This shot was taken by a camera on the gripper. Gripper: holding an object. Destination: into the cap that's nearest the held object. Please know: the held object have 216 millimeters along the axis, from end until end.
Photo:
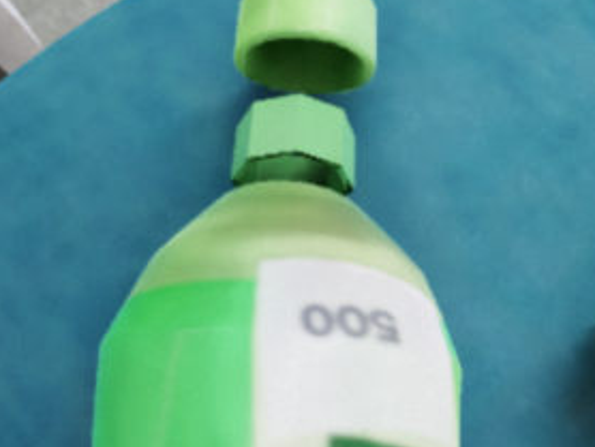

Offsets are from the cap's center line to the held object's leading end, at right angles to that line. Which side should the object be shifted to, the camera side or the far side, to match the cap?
The camera side, 5.7 mm.
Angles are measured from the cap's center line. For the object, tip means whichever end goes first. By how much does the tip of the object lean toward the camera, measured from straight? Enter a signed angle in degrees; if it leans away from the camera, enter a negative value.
-15°
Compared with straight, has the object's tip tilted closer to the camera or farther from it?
Farther from the camera.
